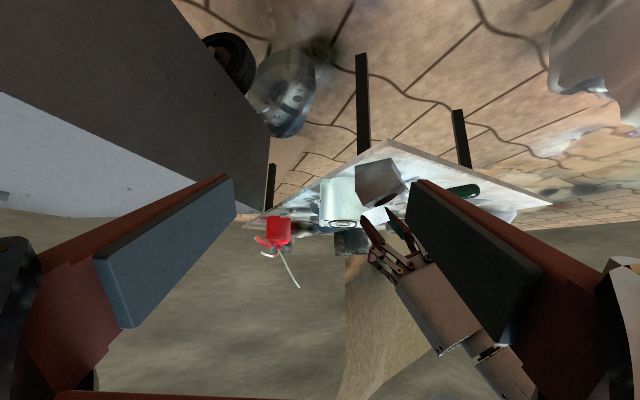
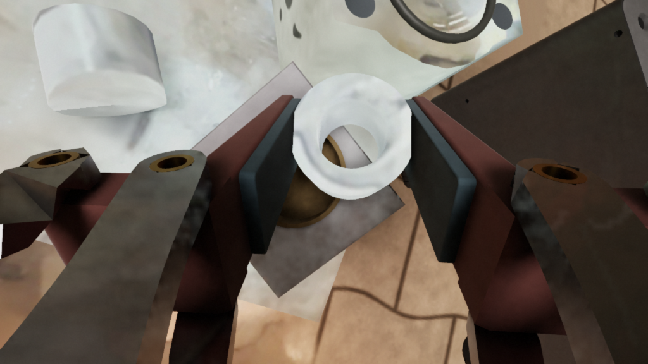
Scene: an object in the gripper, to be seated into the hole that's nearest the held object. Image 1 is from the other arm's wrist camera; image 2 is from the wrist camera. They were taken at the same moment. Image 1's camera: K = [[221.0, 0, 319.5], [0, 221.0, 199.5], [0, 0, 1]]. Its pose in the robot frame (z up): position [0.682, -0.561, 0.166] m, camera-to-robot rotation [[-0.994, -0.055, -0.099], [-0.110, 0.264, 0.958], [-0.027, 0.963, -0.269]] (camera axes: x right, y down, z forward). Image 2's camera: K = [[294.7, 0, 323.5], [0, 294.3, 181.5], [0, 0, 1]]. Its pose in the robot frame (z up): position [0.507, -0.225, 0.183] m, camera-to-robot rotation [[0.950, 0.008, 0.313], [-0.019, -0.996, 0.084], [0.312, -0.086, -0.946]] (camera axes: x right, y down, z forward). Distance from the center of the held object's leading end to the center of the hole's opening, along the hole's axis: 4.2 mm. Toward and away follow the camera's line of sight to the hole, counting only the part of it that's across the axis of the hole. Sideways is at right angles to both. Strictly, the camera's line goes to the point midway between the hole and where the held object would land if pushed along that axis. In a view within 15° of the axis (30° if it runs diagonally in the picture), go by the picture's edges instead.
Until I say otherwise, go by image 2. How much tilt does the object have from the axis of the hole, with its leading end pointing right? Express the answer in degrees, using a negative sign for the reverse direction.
-1
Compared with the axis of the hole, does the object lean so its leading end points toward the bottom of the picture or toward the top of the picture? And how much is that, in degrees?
down, 11°
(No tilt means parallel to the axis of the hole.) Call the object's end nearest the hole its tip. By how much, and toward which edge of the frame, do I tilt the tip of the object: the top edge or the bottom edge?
11° toward the top edge
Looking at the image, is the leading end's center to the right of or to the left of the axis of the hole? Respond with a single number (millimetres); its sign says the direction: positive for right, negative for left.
24.3
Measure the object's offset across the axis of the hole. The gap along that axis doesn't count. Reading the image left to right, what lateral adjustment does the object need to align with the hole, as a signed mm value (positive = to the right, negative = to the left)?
-24.3 mm
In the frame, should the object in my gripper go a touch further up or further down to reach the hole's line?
down
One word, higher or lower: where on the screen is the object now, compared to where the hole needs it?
higher
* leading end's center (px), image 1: (372, 209)
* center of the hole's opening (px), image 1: (385, 200)
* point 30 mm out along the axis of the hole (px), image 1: (394, 215)
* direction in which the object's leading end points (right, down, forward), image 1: [-0.34, -0.92, 0.19]
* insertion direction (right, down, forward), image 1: [-0.39, -0.85, 0.36]
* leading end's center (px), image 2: (349, 151)
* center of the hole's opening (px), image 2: (291, 174)
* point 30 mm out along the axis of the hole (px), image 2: (272, 180)
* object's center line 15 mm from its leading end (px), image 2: (350, 142)
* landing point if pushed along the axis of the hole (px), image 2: (349, 151)
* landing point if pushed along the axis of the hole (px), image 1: (371, 207)
